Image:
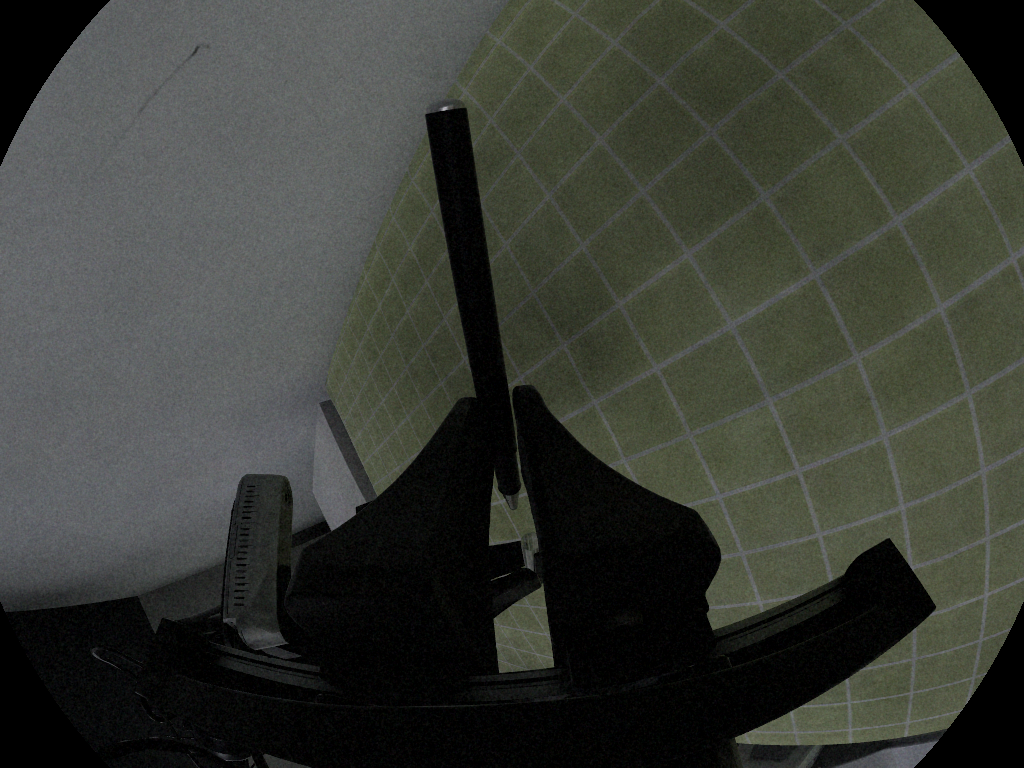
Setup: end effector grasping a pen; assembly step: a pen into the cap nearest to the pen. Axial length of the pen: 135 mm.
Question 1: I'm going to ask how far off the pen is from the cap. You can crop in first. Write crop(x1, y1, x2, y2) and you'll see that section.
crop(440, 440, 560, 560)
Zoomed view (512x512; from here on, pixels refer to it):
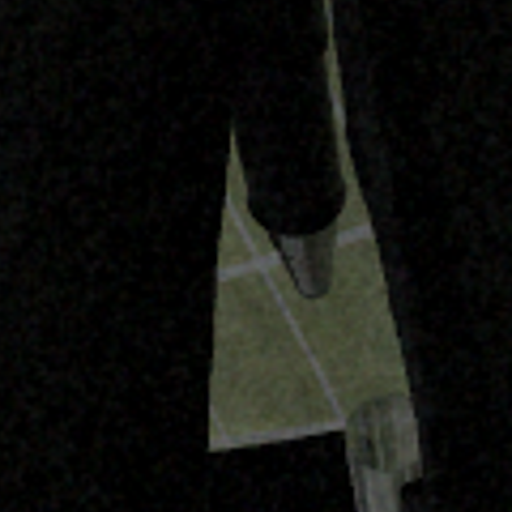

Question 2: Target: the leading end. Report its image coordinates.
(314, 286)

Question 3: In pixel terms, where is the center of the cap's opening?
(389, 432)

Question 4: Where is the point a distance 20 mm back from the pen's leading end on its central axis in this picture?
(291, 166)

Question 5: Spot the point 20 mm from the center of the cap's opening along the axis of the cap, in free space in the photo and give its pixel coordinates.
(379, 345)

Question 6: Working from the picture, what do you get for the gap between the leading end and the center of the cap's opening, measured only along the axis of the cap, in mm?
31

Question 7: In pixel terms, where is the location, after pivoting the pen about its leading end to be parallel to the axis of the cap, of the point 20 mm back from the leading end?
(293, 164)

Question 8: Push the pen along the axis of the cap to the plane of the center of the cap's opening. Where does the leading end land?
(339, 428)

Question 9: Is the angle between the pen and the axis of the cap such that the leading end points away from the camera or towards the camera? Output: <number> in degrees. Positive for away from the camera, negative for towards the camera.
0.3

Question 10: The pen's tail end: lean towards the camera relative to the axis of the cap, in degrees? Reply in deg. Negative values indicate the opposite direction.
0.3

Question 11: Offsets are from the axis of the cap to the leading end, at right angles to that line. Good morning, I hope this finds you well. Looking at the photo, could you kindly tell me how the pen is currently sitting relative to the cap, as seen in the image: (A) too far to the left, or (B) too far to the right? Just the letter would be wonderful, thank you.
A

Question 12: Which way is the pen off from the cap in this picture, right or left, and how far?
Left, 5 mm

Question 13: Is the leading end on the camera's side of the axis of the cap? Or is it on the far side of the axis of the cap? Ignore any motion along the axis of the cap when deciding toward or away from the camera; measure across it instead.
far side
